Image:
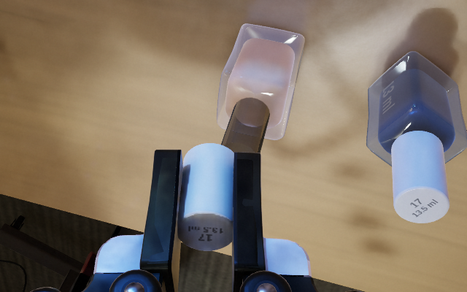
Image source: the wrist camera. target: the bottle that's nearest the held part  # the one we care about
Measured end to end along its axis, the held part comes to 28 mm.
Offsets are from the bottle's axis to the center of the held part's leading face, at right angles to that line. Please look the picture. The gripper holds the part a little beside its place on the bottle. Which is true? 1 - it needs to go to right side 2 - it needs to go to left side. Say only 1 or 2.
1
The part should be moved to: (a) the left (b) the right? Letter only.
b
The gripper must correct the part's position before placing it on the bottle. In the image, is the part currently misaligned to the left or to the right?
To the left
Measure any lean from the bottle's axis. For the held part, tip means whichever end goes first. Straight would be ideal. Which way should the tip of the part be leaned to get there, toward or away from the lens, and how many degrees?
Toward the lens, 3°
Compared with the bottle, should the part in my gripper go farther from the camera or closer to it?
It should go farther from the camera.
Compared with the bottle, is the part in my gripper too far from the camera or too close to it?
It's too close to the camera.
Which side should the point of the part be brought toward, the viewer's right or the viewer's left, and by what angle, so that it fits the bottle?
The viewer's right, 10°
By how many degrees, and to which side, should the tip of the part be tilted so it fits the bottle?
10° to the right
